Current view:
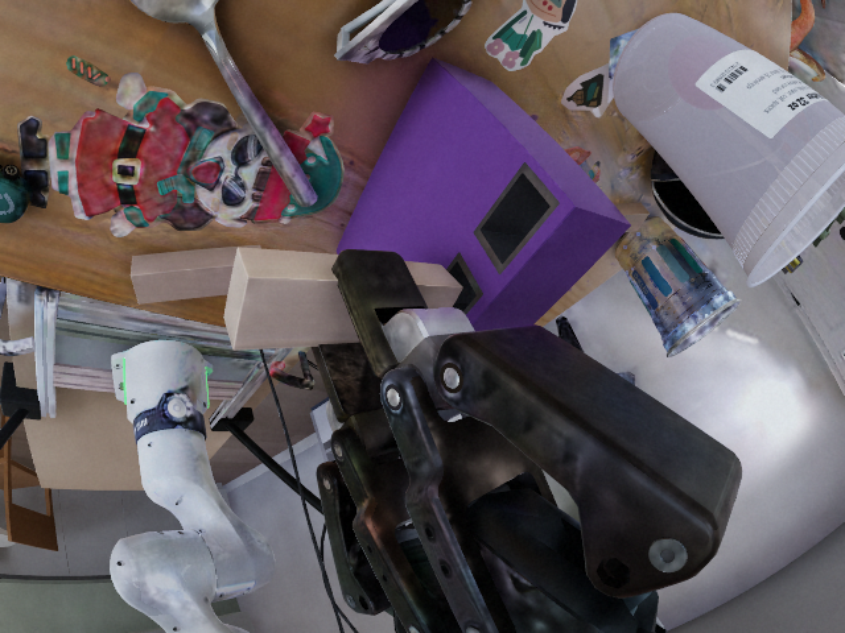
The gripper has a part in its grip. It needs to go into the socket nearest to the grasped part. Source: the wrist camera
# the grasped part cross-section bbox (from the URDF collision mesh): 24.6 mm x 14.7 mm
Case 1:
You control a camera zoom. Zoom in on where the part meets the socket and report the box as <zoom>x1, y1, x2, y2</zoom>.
<zoom>220, 120, 620, 520</zoom>
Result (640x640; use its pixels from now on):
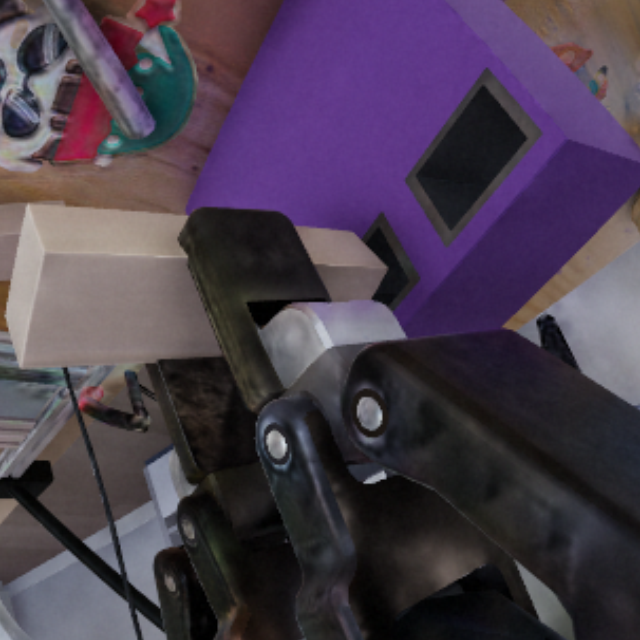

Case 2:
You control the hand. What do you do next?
Swing the part's back end 6° away from the camera, pivoting on its leading end. Roll it 14° clockwise, as seen from its back end. Shift the part 0.8 mm up in the image and 1.8 mm away from the camera. Then guide it straight in.

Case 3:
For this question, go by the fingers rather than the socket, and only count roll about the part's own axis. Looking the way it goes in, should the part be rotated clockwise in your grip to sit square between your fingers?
Yes

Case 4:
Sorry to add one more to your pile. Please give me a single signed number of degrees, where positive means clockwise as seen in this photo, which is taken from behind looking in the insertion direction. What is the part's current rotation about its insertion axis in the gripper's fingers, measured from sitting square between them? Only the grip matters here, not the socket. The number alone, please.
-15
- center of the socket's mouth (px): (365, 288)
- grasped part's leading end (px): (347, 292)
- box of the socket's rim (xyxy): [327, 225, 409, 348]
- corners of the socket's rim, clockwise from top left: (378, 225), (409, 281), (352, 348), (327, 295)
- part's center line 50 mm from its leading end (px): (150, 288)
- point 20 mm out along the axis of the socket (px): (295, 289)
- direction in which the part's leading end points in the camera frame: [0.76, -0.01, 0.66]
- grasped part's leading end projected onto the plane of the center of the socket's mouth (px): (370, 291)
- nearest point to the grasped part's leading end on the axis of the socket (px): (342, 288)
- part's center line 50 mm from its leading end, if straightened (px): (140, 295)
